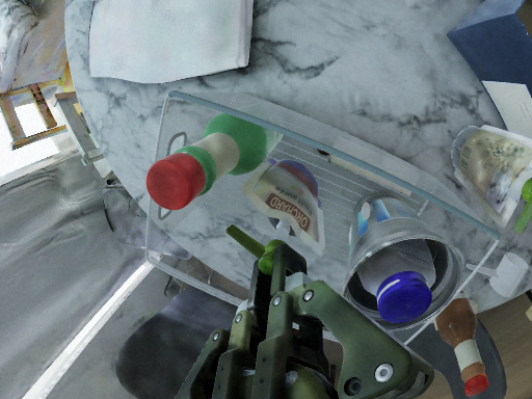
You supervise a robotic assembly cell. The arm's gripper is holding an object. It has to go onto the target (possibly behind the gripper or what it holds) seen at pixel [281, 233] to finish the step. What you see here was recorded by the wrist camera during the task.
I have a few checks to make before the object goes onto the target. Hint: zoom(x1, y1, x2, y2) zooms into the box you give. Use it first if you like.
zoom(230, 190, 340, 300)
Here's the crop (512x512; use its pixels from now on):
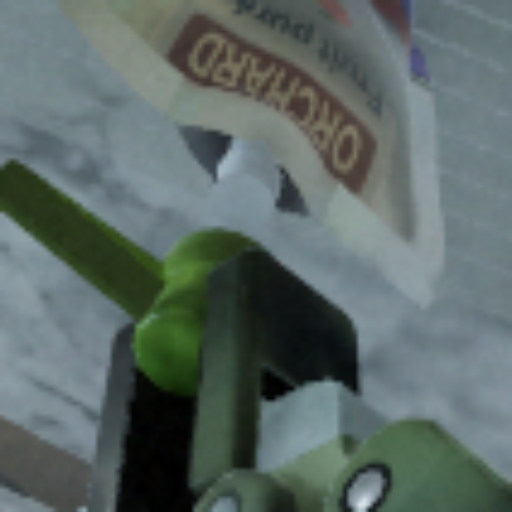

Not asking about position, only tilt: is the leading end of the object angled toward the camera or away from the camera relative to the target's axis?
Away

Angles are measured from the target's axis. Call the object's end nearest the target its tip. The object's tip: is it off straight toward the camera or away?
Away, by 4°.

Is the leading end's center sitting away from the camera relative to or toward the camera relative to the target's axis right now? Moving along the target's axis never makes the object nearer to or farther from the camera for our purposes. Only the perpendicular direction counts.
Away

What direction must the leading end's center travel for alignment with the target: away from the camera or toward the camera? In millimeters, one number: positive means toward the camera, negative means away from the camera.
3.5

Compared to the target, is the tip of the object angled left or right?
Right.

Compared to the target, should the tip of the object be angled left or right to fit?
Left.

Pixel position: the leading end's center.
[229, 280]

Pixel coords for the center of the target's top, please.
[241, 202]

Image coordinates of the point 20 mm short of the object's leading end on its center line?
[182, 354]

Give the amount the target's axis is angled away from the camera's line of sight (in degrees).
33°

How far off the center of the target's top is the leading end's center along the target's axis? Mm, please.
14.3 mm

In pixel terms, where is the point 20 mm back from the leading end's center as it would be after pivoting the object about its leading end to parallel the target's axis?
[200, 371]

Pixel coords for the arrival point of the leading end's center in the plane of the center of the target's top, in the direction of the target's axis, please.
[247, 225]
